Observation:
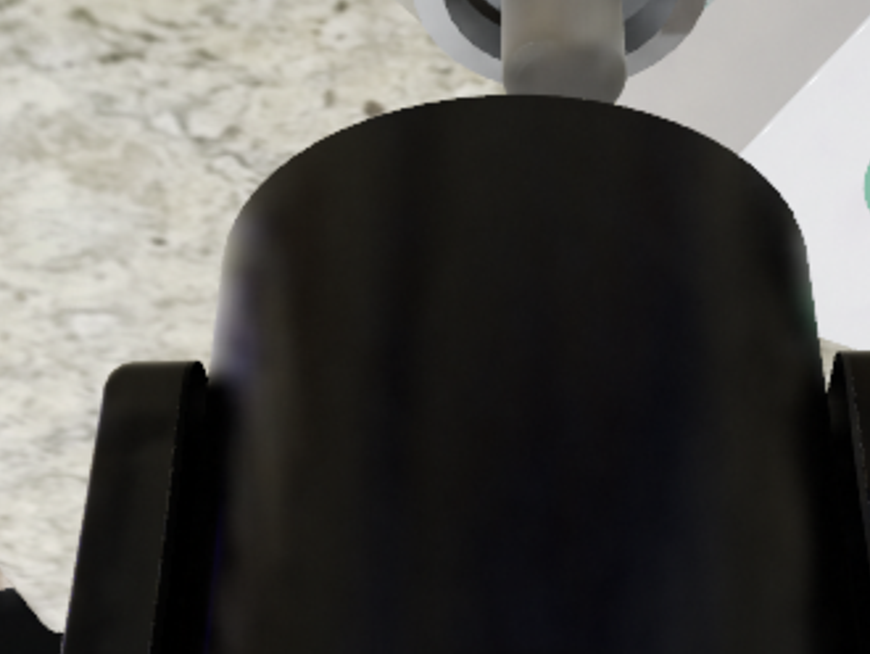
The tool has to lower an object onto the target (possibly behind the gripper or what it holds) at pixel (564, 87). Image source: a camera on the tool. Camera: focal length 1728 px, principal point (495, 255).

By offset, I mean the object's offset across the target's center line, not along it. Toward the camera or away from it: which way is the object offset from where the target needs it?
Away
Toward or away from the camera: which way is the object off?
Away from the camera
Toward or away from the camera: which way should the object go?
Toward the camera
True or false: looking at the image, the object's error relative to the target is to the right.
False
